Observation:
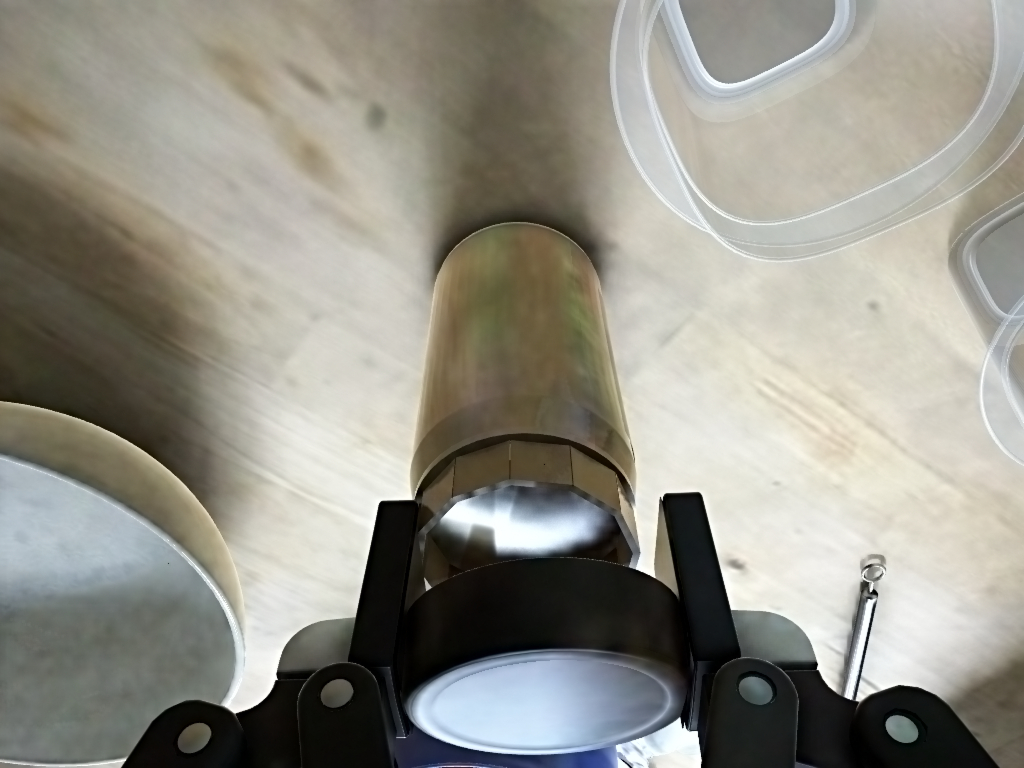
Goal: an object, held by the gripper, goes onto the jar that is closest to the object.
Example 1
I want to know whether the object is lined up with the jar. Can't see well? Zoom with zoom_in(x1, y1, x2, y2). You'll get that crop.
zoom_in(210, 268, 710, 768)
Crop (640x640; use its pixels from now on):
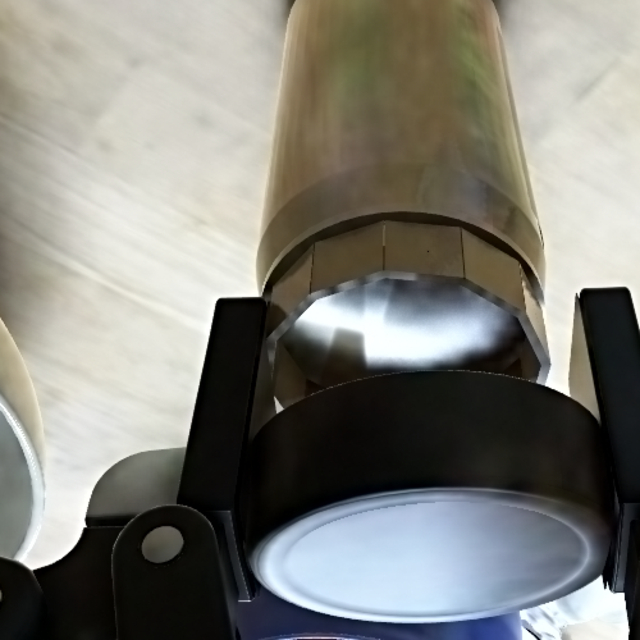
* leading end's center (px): (426, 455)
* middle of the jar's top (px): (403, 379)
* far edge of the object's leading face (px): (426, 529)
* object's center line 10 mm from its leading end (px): (431, 527)
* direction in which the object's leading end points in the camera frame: [-0.03, -0.73, 0.68]
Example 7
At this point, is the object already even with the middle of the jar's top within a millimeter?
no
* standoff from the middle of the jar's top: 13.6 mm
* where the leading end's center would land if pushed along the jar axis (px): (424, 379)
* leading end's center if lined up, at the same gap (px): (404, 455)
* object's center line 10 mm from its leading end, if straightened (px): (429, 518)
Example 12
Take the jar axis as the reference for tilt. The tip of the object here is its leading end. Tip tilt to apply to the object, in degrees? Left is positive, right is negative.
-2°
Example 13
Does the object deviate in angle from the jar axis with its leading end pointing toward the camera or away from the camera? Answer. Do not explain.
toward
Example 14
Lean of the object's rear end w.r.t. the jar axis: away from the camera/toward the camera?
away
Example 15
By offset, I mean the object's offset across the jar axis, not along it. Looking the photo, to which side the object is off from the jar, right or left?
Right
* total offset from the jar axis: 3.1 mm
